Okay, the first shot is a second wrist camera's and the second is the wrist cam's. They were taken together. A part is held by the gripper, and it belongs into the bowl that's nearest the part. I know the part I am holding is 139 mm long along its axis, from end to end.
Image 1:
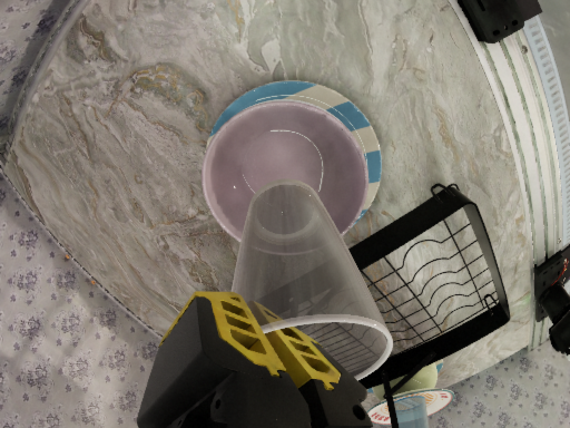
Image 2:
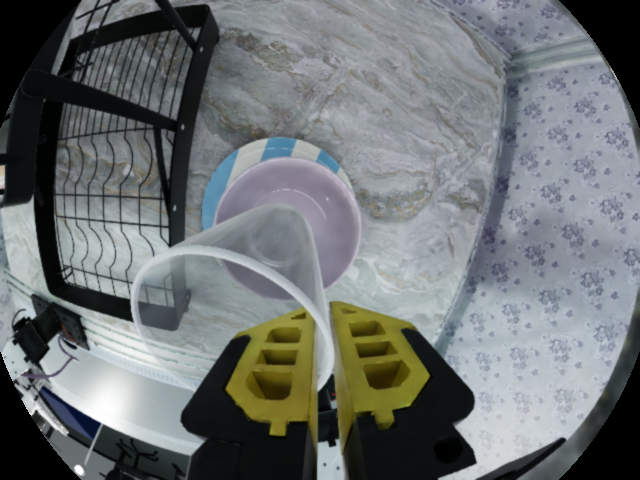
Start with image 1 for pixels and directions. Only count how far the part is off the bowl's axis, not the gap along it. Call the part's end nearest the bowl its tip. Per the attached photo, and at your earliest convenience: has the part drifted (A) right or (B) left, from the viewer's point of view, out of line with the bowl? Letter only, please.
A
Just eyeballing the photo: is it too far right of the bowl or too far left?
It's too far right.
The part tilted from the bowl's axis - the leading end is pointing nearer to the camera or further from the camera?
Nearer
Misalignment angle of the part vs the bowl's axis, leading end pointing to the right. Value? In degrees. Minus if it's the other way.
-9.0
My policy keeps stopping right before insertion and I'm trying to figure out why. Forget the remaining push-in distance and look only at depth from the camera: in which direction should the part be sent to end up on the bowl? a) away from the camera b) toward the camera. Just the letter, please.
b
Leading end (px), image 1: [285, 210]
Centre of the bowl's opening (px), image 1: [283, 188]
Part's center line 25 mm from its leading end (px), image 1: [287, 228]
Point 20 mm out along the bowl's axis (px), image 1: [281, 198]
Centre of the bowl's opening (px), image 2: [288, 235]
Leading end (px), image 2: [278, 235]
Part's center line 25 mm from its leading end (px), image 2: [273, 245]
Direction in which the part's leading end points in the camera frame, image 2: [0.00, -0.33, 0.94]
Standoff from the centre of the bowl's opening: 22.2 mm
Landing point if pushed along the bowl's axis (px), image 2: [278, 229]
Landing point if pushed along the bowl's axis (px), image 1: [286, 198]
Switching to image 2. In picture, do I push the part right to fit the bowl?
Yes
